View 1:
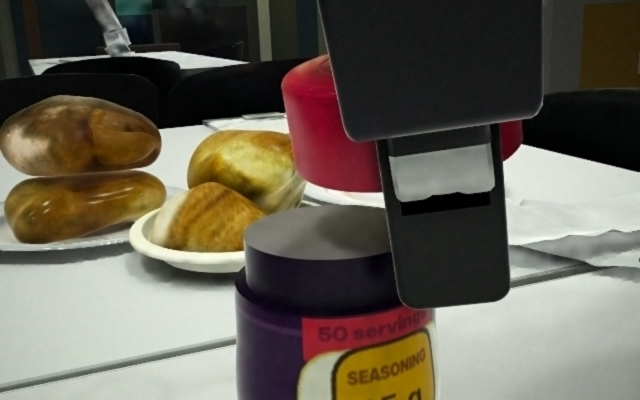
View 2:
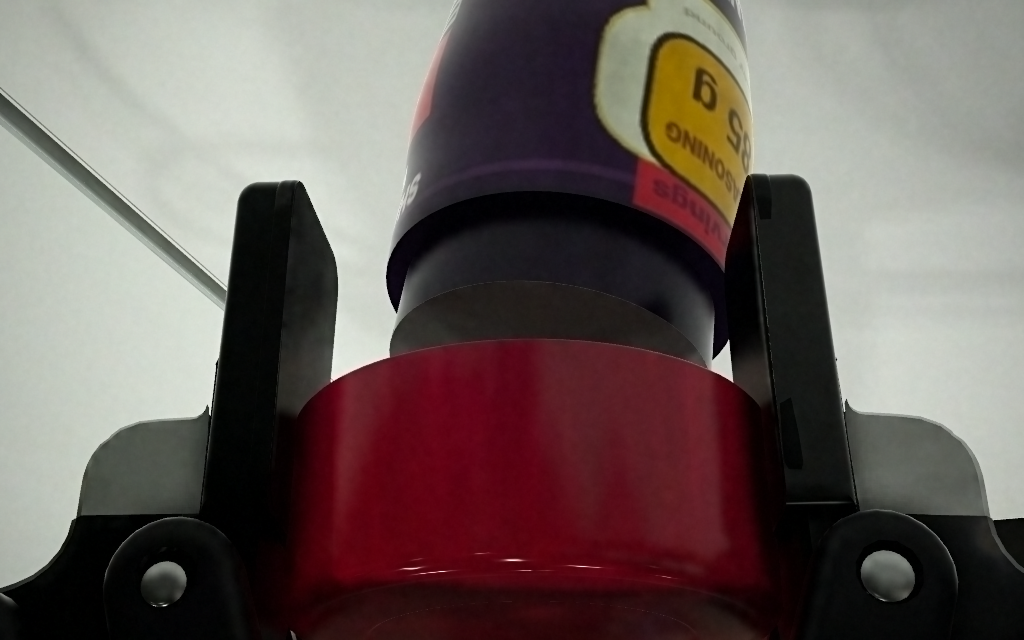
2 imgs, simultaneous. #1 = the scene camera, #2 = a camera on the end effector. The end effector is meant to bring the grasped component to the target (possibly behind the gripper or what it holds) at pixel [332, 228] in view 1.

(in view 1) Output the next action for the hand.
Swing the grasped component's rear end 7° right and 7° farther from the camera, pivoting on its leading end. Move the grasped component 17 mm left and 1 mm farther from the camera. Then guide it straight on.
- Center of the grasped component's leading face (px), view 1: [406, 148]
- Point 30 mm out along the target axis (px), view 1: [327, 101]
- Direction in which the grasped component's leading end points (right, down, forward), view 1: [0.17, 0.91, 0.37]
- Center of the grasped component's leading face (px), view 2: [530, 442]
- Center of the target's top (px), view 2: [547, 378]
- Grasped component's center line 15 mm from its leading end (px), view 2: [531, 579]
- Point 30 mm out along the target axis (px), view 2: [515, 596]
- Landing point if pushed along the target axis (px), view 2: [551, 300]
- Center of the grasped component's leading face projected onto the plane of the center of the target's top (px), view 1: [406, 229]
